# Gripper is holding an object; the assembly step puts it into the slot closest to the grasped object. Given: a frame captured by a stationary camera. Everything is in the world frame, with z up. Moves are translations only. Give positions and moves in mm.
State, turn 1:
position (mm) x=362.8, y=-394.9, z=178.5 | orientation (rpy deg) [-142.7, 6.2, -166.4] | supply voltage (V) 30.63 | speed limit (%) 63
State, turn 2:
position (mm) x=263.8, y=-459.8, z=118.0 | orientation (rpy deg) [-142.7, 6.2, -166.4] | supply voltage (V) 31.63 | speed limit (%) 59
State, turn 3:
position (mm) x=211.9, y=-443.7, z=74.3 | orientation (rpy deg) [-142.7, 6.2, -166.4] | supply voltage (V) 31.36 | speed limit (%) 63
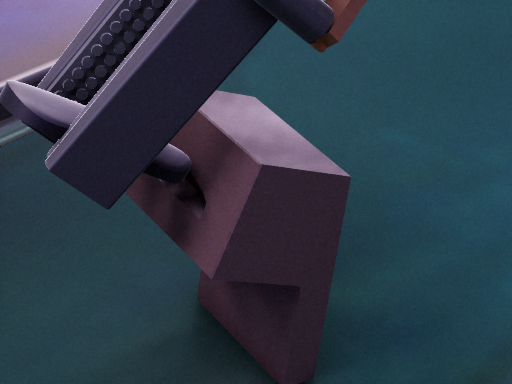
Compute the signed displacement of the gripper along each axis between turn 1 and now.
x=-150.9, y=-48.8, z=-104.2
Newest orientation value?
[-142.7, 6.2, -166.4]
